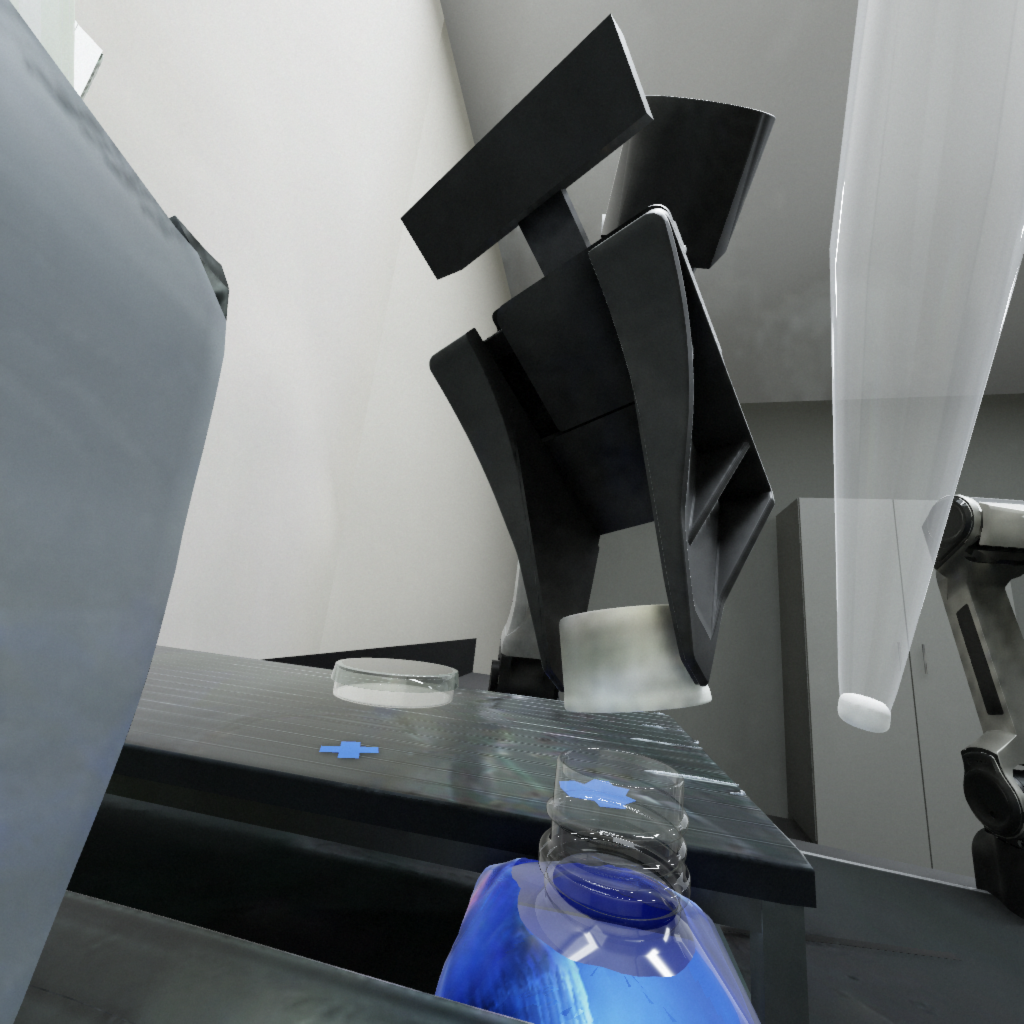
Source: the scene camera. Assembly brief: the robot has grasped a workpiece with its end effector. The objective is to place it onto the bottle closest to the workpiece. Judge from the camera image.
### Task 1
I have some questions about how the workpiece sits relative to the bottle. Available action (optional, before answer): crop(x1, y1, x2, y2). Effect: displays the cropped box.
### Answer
crop(520, 600, 760, 840)
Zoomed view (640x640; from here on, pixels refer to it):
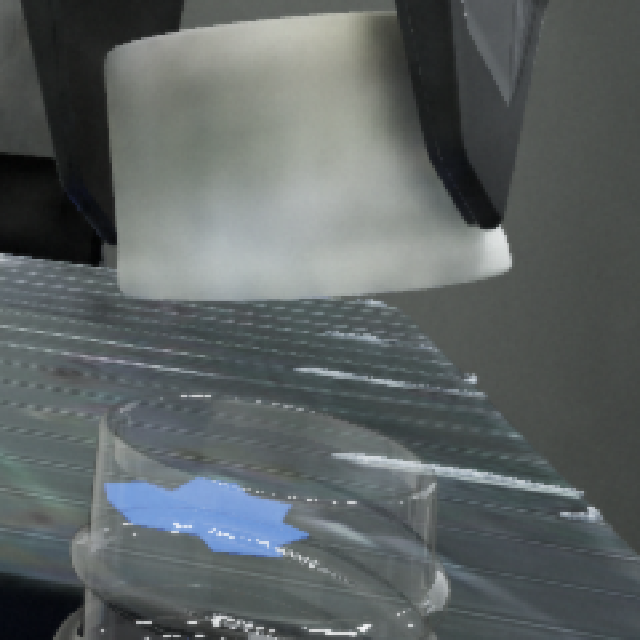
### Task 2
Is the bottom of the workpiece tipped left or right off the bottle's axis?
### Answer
right
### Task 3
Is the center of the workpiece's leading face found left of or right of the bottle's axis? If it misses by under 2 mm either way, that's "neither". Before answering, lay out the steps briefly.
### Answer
Bottom at [309, 278], bottle at [263, 439]
Gap along the axis ≈ 16.0 mm
Pushed straight on, it lands at [303, 442]
Its miss has a component of 40.5 px right
Scale that way ≈ 10.12 px/mm
Offset = 40.5 / 10.12 = 4.0 mm
Answer: right
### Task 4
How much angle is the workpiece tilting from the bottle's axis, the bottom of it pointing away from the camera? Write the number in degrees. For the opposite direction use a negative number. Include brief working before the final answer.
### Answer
If it were straight, the workpiece would be seen about 82° from end-on
It's seen about 85° from end-on
Its back end leans 85 - 82 = 3° farther from the camera, so its bottom points closer to the camera
Answer: -3
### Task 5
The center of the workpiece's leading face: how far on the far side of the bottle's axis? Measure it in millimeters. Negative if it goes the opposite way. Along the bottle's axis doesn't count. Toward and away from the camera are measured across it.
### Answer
1.4
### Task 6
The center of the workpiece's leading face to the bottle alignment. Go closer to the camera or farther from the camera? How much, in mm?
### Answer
closer, 1.4 mm
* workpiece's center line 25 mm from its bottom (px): [271, 40]
